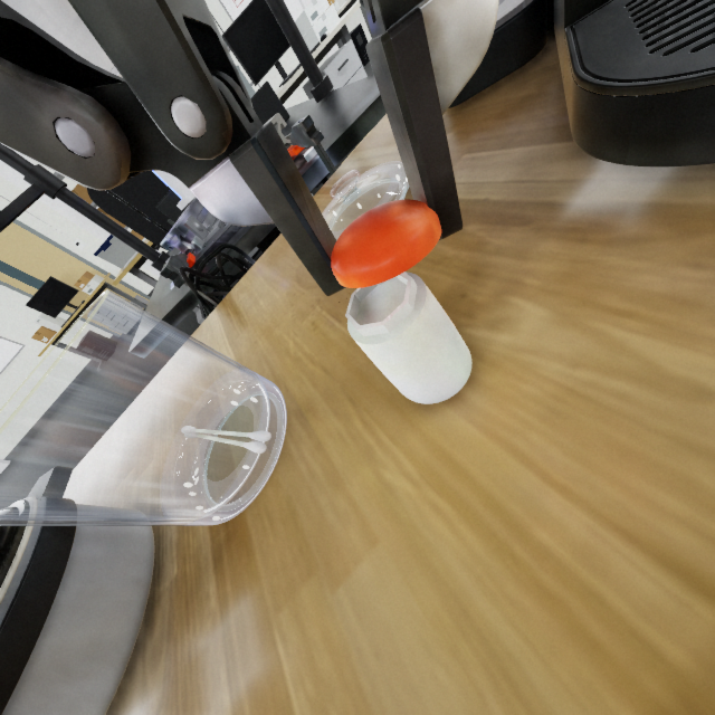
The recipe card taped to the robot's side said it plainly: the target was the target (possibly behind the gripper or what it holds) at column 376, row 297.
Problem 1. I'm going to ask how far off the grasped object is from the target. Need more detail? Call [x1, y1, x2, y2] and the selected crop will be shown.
[310, 130, 570, 390]
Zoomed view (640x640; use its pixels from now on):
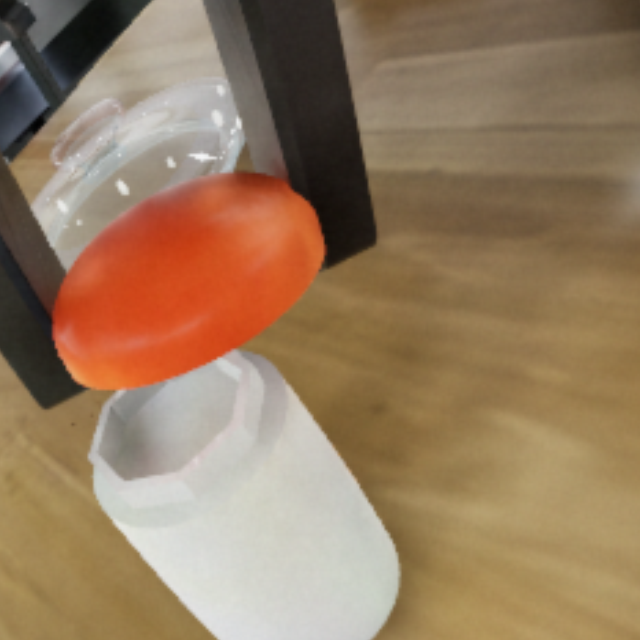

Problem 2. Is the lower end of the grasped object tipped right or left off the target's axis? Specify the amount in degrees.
9 degrees left

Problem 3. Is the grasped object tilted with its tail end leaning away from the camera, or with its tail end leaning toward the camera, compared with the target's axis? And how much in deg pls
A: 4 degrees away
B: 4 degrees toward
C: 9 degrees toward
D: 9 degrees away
D

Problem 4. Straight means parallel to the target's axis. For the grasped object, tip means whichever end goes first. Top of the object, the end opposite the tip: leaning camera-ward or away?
Away

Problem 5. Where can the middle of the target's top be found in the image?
(165, 413)

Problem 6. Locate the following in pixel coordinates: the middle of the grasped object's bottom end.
(188, 305)

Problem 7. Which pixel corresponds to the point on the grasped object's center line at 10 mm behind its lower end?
(149, 215)

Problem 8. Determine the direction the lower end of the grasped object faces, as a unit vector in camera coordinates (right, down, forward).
[0.45, 0.65, 0.61]

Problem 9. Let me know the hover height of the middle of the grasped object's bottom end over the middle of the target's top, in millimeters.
11.4

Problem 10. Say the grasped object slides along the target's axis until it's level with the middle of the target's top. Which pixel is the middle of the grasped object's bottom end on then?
(232, 376)

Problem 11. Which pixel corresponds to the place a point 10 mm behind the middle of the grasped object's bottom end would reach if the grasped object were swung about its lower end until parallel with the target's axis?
(140, 228)
